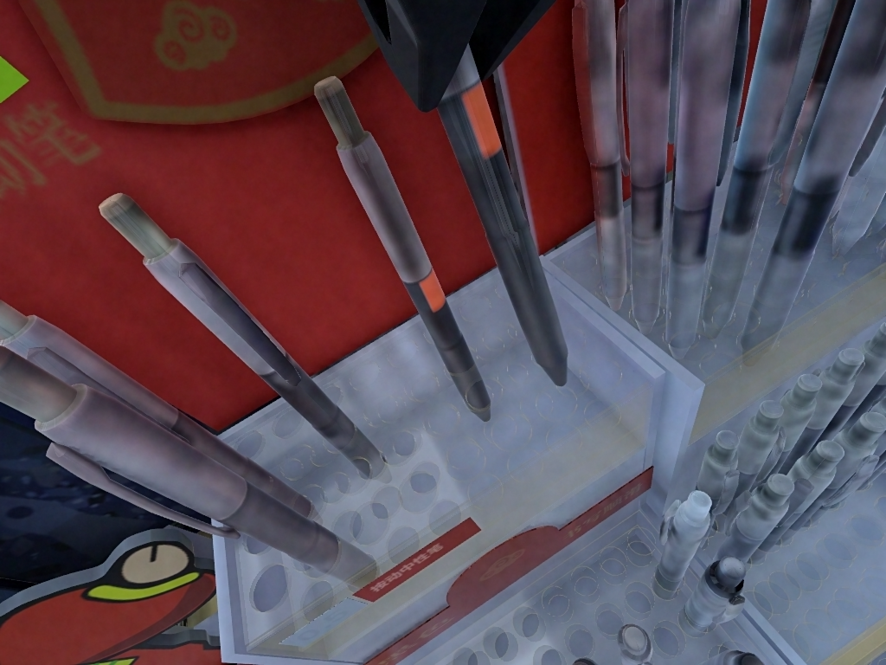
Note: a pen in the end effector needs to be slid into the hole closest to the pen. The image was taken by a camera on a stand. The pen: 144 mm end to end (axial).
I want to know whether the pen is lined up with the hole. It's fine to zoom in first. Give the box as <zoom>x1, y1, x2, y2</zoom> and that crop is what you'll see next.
<zoom>500, 320, 630, 450</zoom>
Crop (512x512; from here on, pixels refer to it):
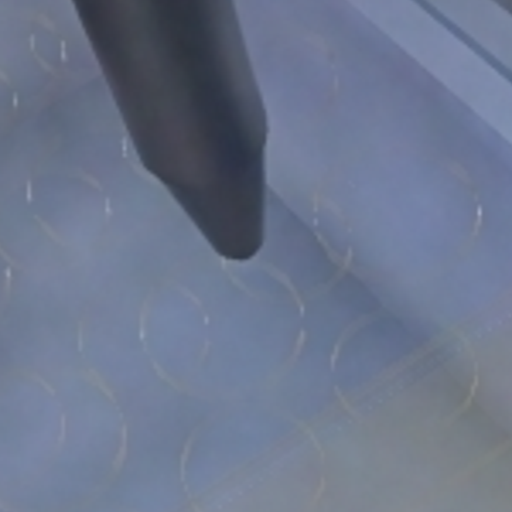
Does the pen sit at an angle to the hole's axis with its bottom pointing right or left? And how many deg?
Right, 7°
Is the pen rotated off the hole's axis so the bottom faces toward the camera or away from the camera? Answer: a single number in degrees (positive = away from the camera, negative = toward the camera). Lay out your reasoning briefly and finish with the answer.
If it were straight, the pen would be seen about 31° from end-on
It's seen about 43° from end-on
Its top leans 43 - 31 = 12° away from the camera, so its bottom points toward the camera
=> -12
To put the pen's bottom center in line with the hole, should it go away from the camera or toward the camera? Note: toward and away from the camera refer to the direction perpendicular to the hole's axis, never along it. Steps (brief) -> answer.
Bottom at (242, 250), hole at (221, 319)
Gap along the axis ≈ 2.1 mm
Pushed straight in, it lands at (244, 263)
Its miss has a component of 52.4 px away from the camera
Scale that way ≈ 10.87 px/mm
Offset = 52.4 / 10.87 = 4.8 mm
=> Toward
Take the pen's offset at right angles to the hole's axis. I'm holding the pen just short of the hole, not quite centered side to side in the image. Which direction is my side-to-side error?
Rightward.
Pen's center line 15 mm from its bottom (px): (196, 121)
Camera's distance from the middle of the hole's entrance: 14.2 cm
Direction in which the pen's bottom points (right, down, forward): [0.39, 0.72, 0.57]
